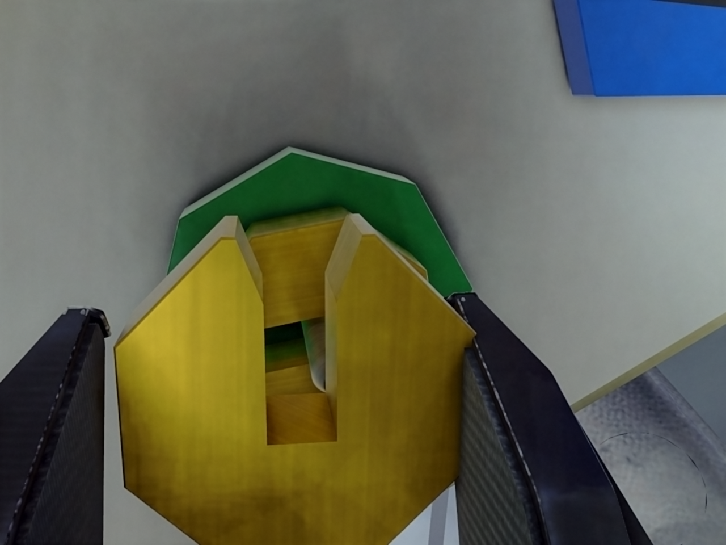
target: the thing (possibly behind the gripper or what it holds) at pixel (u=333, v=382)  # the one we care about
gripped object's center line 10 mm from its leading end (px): (300, 399)
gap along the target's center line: 10 mm
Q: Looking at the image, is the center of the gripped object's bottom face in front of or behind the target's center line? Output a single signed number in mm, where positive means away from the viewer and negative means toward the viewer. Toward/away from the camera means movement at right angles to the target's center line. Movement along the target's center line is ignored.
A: -7
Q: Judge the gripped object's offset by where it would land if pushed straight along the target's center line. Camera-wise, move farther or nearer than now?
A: Farther
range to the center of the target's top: 10.2 cm
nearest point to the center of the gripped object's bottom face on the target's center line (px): (341, 412)
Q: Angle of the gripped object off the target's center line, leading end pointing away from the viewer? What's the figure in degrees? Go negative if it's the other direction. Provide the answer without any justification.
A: 0
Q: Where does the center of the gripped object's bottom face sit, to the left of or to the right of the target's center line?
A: left
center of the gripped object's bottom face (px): (295, 365)
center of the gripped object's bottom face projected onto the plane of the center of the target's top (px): (291, 338)
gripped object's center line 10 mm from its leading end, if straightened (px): (299, 399)
